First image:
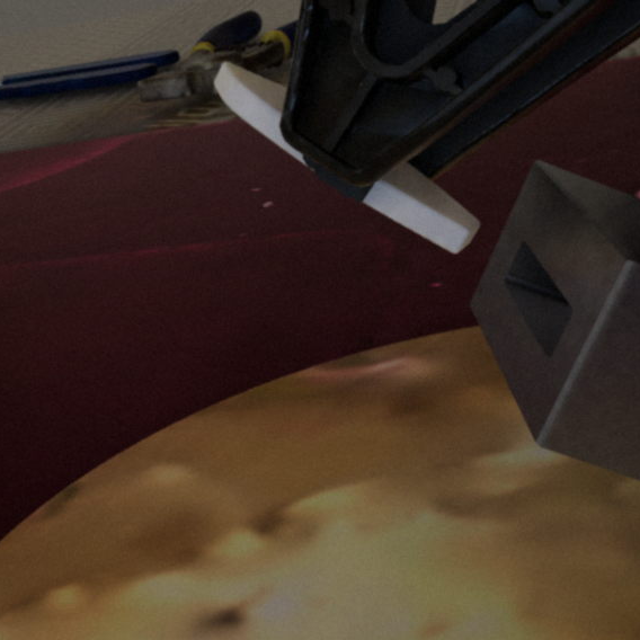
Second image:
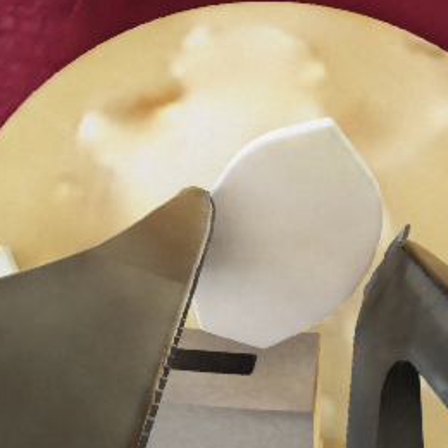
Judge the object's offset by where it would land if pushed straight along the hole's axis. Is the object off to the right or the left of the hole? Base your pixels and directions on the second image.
It's off to the right.
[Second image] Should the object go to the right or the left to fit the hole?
It should go to the left.
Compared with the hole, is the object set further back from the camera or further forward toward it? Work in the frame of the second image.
Further forward
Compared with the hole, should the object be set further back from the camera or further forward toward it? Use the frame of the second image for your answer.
Further back
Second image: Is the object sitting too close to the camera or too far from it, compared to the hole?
Too close
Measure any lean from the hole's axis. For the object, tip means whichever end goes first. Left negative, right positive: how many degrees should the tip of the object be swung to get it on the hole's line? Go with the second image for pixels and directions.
22°
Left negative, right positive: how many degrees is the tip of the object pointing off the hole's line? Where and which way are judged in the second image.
-22°
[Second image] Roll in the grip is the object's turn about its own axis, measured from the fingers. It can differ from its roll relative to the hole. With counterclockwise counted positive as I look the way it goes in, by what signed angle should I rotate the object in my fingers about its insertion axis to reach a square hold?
5°
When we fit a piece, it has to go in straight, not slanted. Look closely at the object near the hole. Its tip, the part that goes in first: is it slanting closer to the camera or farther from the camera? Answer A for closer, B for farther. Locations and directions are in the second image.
B
